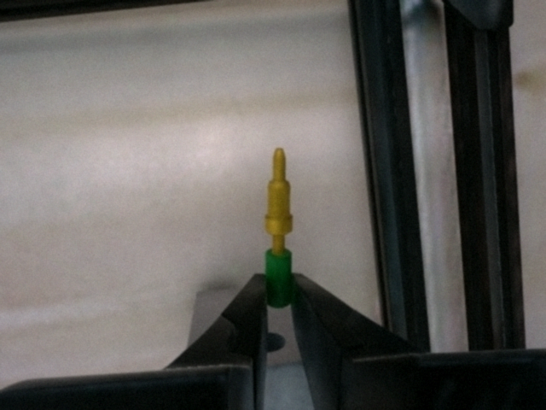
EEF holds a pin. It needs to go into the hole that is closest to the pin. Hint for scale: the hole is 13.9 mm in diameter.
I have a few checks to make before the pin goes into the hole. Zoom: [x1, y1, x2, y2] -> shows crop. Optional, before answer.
[120, 160, 370, 410]
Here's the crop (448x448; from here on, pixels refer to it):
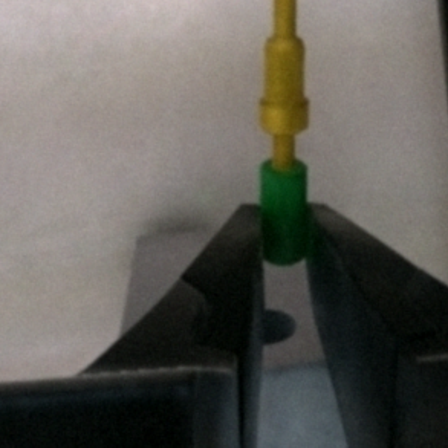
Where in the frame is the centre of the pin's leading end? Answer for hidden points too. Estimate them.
(282, 253)
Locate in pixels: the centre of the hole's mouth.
(264, 325)
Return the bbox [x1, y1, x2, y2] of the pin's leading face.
[259, 240, 305, 268]
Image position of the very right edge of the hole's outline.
(296, 325)
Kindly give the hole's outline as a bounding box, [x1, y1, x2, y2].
[232, 309, 296, 345]
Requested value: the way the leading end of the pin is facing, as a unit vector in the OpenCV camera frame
[0.00, 0.96, 0.29]
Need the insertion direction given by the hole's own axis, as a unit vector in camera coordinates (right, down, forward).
[0.01, 1.00, 0.09]
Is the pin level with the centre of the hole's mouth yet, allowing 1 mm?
no
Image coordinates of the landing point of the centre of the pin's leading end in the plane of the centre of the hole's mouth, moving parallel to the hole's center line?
(283, 334)
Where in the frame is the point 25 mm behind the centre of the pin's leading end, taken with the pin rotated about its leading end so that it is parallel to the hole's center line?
(281, 134)
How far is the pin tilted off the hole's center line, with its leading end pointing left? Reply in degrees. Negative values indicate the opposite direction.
1
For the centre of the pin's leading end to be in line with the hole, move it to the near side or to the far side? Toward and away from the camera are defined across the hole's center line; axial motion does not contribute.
far side
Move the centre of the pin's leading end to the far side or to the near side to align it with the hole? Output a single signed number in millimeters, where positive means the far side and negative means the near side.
3
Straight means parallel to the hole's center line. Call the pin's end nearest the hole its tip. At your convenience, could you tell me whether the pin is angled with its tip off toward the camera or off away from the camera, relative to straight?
Away
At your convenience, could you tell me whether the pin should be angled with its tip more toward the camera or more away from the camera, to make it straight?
Toward
